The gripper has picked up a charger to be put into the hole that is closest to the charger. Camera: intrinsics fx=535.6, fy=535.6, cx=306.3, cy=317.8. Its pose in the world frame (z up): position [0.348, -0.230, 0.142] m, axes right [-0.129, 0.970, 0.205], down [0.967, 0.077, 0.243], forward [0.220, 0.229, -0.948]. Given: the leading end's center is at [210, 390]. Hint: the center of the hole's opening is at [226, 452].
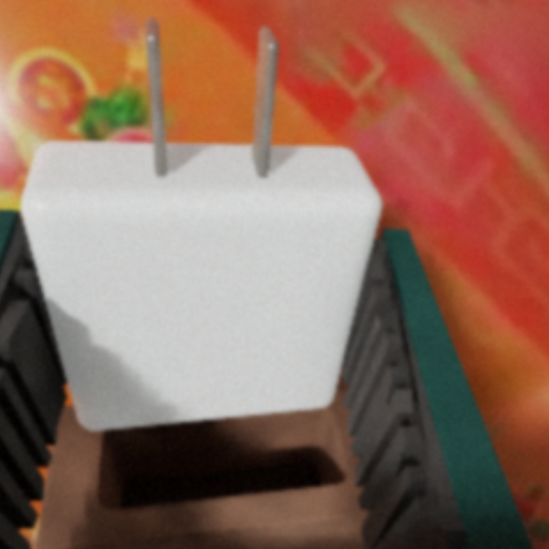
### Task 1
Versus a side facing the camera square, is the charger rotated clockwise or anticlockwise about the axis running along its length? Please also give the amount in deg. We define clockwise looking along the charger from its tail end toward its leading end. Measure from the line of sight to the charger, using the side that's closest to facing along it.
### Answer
anticlockwise, 5°
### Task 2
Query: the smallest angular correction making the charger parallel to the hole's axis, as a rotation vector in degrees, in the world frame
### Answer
[0, 5, 1]
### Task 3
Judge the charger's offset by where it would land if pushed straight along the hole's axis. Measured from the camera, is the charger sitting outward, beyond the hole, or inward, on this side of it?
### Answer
Outward
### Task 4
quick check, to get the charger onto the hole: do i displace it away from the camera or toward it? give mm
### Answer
toward the camera, 8 mm
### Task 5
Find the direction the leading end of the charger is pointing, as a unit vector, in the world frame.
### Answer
[0.87, 0.09, -0.49]
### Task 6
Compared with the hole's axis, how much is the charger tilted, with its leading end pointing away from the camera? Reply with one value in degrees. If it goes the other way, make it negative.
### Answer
-5
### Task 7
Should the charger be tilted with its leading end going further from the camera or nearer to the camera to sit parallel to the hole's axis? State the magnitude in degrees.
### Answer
further, 5°
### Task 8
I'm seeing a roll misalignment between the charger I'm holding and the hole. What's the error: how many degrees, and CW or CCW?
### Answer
2° CCW
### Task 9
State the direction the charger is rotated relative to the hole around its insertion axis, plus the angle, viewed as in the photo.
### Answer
counterclockwise, 2°
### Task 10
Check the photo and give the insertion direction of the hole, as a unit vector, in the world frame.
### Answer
[0.82, 0.11, -0.56]
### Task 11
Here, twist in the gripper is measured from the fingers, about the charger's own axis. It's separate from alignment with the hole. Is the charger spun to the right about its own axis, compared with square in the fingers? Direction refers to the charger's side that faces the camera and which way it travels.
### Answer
yes
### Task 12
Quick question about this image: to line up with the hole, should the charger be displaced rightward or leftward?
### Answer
It should be displaced rightward.
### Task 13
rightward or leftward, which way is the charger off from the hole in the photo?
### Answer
leftward
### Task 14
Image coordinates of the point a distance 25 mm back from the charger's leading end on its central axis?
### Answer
[210, 287]
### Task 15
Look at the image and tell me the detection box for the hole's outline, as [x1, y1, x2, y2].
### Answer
[95, 403, 351, 511]
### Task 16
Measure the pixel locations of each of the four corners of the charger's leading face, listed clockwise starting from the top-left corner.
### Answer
[89, 368], [313, 351], [331, 411], [82, 437]
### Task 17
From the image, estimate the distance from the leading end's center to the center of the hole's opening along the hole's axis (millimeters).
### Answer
9 mm
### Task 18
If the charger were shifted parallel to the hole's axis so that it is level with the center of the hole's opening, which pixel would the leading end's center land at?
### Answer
[211, 415]
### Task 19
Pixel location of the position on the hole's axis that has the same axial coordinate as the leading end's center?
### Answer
[226, 428]
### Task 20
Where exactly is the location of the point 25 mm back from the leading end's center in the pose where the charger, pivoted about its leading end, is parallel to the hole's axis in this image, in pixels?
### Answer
[207, 297]
